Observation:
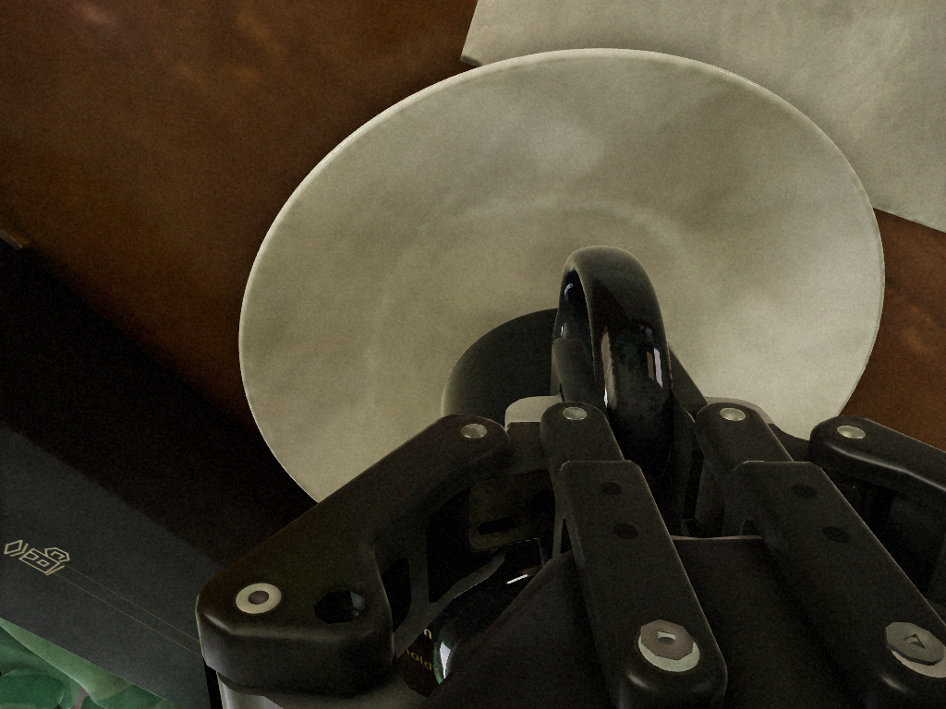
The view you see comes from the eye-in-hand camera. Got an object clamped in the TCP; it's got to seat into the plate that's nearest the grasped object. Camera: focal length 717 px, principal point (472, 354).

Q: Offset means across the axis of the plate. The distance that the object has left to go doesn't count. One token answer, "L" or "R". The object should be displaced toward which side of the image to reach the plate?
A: R

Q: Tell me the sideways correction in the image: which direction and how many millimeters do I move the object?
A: Right, 0.8 mm

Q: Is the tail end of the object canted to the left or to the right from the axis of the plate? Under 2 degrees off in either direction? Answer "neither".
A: left

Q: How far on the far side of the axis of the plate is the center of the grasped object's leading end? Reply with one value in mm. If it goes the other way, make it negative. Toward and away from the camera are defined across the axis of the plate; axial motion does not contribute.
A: 0.6

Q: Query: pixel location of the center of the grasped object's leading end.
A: (563, 405)

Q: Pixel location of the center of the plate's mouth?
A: (559, 379)

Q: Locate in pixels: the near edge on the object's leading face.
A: (539, 307)

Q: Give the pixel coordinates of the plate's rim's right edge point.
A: (871, 303)

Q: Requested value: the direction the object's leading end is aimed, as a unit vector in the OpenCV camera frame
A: [0.00, -0.61, 0.79]

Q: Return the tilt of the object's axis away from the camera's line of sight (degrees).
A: 42

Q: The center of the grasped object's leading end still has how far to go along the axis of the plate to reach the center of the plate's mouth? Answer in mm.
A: 13.1 mm

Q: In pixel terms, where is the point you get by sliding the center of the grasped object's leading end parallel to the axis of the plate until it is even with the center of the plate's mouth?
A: (557, 381)

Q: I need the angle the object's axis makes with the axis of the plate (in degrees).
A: 4
